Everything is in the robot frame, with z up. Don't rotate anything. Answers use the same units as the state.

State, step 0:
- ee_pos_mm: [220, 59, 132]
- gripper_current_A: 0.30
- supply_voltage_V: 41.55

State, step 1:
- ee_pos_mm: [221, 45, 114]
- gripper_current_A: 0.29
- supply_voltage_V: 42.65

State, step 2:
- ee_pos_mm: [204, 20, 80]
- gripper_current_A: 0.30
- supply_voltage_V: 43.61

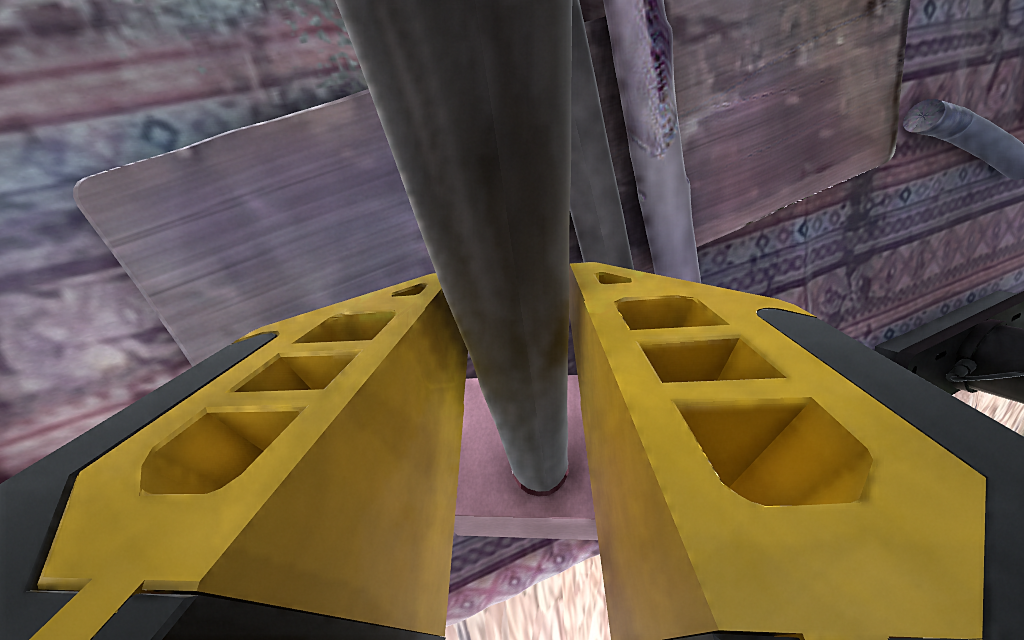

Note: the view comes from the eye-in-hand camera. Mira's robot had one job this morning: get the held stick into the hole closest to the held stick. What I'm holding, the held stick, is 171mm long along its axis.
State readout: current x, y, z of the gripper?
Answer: [204, 20, 80]

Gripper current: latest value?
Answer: 0.30 A

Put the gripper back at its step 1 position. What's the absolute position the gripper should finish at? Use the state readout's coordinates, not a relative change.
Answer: [221, 45, 114]
